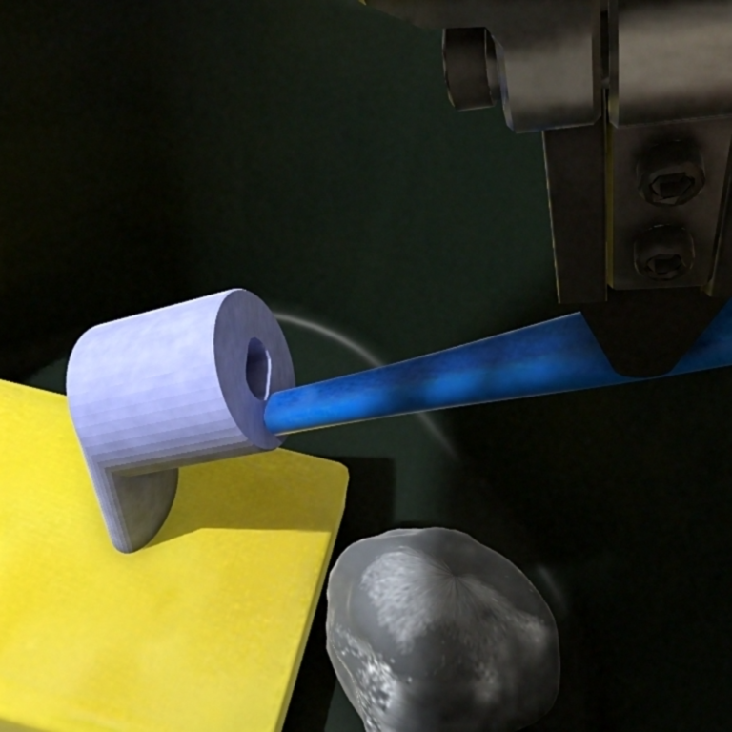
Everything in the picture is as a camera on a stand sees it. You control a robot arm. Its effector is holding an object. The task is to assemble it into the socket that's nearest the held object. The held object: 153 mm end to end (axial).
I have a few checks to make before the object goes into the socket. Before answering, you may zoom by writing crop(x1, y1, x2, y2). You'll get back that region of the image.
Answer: crop(190, 240, 460, 510)
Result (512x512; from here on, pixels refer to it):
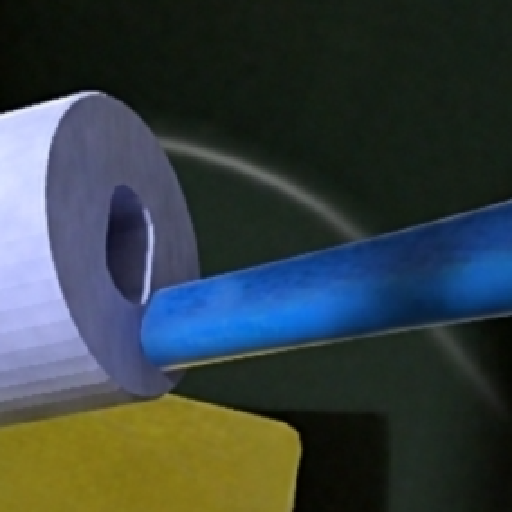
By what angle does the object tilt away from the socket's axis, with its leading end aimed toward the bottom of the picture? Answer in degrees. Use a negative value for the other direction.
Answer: 1
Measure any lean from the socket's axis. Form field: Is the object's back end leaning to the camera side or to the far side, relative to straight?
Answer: The back end leans 13° to the camera side.
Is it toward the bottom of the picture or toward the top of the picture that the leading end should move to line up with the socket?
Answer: Up
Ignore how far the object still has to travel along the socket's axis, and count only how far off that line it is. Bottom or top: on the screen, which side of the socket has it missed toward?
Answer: bottom
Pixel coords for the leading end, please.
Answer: [152, 332]
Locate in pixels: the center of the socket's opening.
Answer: [130, 244]
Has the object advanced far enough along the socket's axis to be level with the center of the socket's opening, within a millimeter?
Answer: Yes
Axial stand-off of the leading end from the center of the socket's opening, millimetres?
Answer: 0.6 mm
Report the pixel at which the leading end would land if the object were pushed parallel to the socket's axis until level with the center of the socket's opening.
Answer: [148, 333]
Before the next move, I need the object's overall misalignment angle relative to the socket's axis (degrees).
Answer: 13 degrees
